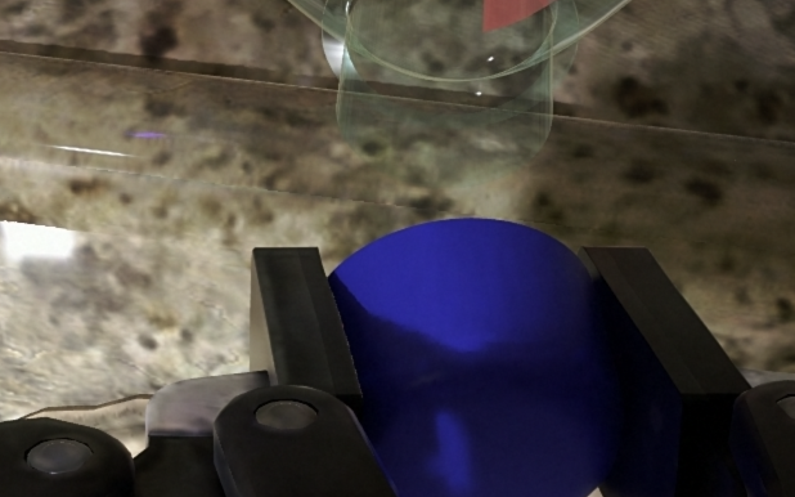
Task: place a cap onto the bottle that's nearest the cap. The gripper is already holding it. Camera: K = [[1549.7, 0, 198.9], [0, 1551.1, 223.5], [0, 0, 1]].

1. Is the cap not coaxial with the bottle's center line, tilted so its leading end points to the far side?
yes

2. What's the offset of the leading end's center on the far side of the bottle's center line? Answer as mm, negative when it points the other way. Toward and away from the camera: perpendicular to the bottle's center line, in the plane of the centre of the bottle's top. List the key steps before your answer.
Leading end at [449, 320], bottle at [443, 115]
Gap along the axis ≈ 28.2 mm
Pushed straight on, it lands at [460, 135]
Its miss has a component of 19.3 px to the far side
Scale that way ≈ 5.97 px/mm
Offset = 19.3 / 5.97 = 3.2 mm
Answer: 3.2

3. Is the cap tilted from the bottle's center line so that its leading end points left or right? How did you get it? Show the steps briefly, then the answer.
Leading end at [449, 320]
20 mm back along its center line: [478, 469]
If it were straight, that would be at [440, 477]
The difference has a component of 36.9 px right
At about 10.22 px/mm, that's 36.9 / 10.22 = 3.6 mm
Its back end leans asin(3.6 / 20) = 10° that way, so its leading end points left
Answer: left

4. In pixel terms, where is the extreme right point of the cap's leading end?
[594, 310]

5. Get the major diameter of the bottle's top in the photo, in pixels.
219

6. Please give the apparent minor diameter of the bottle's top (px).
155

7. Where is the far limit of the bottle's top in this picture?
[439, 188]

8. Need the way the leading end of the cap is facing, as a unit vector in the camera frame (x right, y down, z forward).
[-0.03, -0.69, 0.72]
